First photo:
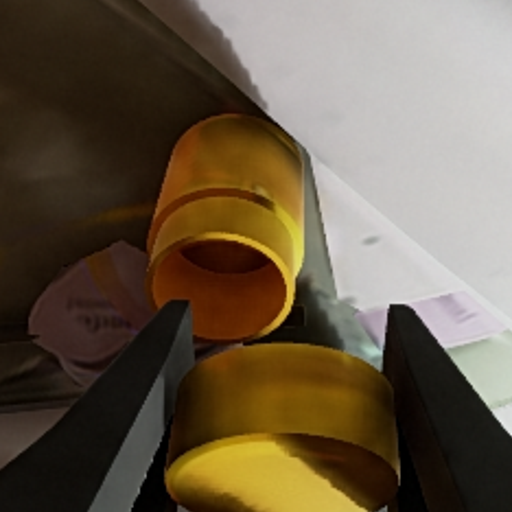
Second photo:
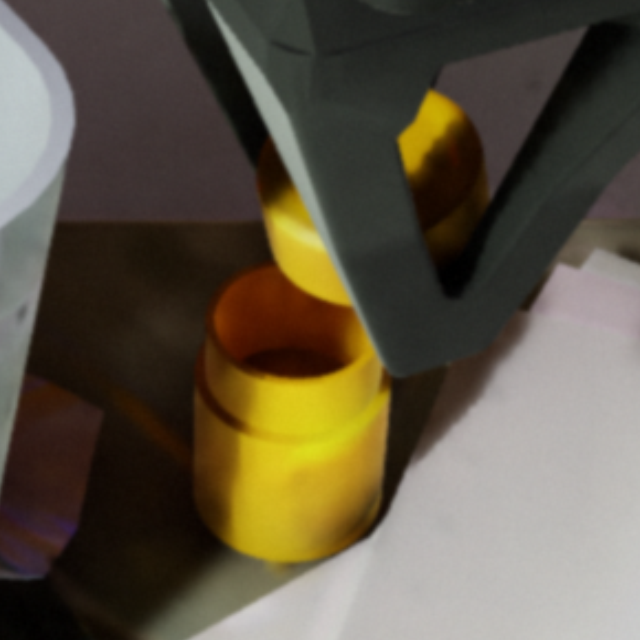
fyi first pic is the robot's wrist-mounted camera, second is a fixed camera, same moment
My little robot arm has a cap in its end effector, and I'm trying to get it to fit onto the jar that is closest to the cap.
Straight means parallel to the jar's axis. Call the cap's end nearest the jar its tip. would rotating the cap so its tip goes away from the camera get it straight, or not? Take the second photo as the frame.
no

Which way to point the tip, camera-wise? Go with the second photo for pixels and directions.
Toward the camera.

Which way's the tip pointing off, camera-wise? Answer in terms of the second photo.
Away from the camera.

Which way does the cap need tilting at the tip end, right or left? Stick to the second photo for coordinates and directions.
Left

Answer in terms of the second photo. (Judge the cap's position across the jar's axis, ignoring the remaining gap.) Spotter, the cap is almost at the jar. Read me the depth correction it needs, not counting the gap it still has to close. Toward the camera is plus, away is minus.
-7 mm

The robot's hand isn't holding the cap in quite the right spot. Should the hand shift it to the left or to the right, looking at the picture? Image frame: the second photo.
It should shift it to the left.

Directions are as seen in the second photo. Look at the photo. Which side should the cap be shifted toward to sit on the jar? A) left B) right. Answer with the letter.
A
